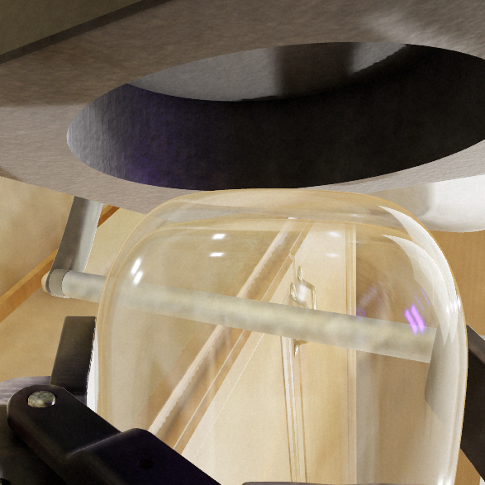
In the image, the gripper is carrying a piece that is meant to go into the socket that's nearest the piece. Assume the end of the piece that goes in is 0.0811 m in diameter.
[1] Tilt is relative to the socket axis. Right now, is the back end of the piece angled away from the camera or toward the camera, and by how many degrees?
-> Away from the camera, 6 degrees
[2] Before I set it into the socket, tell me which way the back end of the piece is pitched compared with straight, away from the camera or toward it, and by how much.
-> Away from the camera by 6°
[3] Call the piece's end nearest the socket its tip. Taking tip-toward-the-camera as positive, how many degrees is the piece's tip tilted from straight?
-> 6 degrees
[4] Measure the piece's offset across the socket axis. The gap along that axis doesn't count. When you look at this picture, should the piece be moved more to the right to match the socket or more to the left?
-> right
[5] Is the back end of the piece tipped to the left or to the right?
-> left
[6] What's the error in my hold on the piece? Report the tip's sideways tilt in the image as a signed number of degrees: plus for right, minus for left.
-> 5°
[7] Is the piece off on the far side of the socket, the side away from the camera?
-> Yes
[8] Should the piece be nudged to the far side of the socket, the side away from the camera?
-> No
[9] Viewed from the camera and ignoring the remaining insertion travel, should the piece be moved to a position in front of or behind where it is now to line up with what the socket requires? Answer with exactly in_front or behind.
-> in_front
